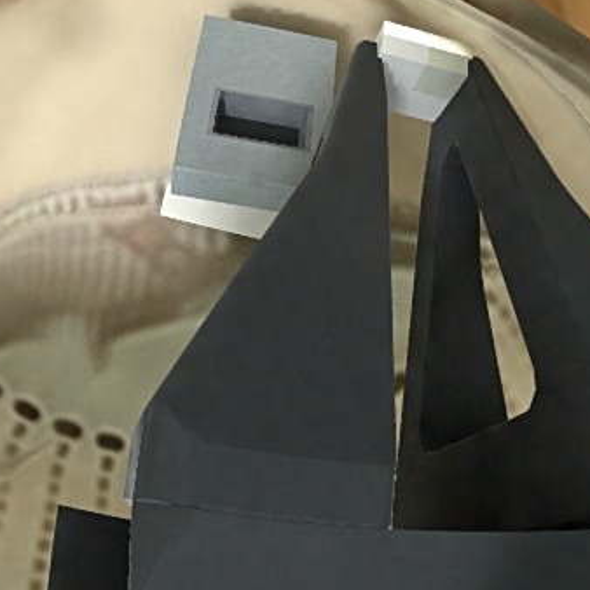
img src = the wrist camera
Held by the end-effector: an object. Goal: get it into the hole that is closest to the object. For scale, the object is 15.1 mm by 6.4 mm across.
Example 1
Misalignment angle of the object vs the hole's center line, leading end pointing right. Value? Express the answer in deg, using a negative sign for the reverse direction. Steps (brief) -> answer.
Leading end at (398, 97)
10 mm back along its center line: (417, 66)
If it were straight, that would be at (418, 64)
The difference has a component of 0.3 px left
At about 6.13 px/mm, that's 0.3 / 6.13 = 0.0 mm
Its rear end leans asin(0.0 / 10) = 0° that way
Answer: 0
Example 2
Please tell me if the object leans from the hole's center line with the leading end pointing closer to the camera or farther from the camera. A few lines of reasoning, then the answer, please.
If it were straight, the object would be seen about 39° from end-on
It's seen about 36° from end-on
Its rear end leans 39 - 36 = 3° closer to the camera, so its leading end points farther from the camera
Answer: Farther
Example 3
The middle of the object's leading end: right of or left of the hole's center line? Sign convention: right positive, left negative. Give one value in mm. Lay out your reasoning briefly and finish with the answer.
Leading end at (398, 97), hole at (261, 119)
Gap along the axis ≈ 26.2 mm
Pushed straight in, it lands at (357, 166)
Its miss has a component of 106.5 px right
Scale that way ≈ 4.9 px/mm
Offset = 106.5 / 4.9 = 21.7 mm
Answer: 21.7
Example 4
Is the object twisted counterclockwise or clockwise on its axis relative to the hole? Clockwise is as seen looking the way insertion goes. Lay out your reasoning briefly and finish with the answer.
Across its leading end, its midline runs from (357, 87) to (439, 108)
Matched to the hole, that would run from (356, 89) to (439, 105)
So it's rolled about 4° clockwise
Answer: Clockwise
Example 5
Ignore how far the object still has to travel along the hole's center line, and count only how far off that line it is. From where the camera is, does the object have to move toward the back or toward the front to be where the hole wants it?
back
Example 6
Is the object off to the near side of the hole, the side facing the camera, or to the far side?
near
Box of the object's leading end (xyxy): [354, 72, 440, 123]
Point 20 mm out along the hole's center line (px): (280, 62)
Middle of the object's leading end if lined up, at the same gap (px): (286, 42)
